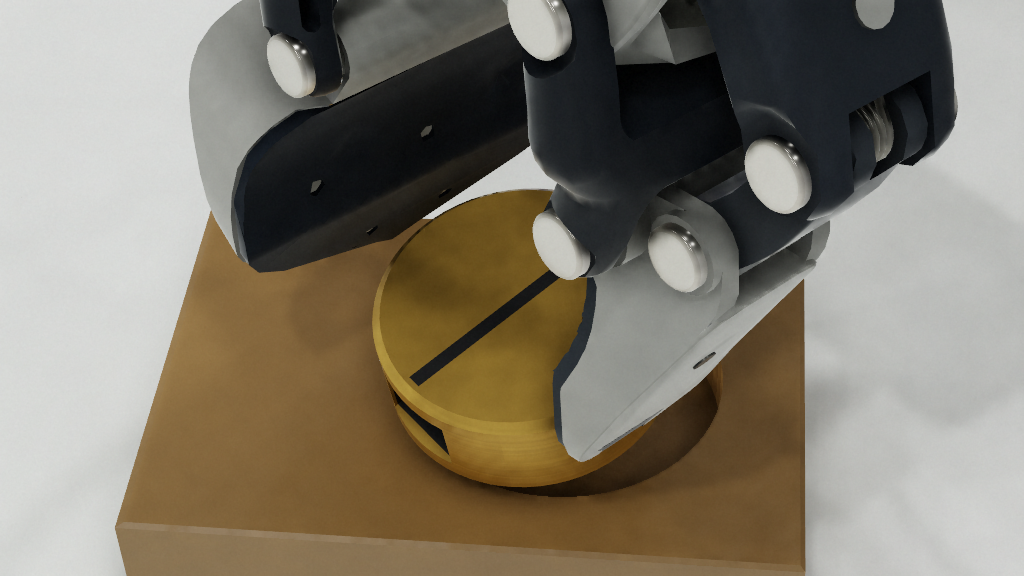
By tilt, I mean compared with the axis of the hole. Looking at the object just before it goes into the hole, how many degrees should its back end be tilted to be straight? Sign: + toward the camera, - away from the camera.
-11°

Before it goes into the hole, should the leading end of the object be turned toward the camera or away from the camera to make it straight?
toward

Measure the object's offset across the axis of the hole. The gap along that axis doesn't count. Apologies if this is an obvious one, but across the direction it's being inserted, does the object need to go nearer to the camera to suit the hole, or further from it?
further

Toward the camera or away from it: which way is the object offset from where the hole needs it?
Toward

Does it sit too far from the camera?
No.

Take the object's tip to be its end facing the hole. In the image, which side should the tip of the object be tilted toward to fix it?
Left

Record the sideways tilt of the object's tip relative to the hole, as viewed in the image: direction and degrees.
Right, 6°

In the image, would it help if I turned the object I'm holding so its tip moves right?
No

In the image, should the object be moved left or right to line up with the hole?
Right
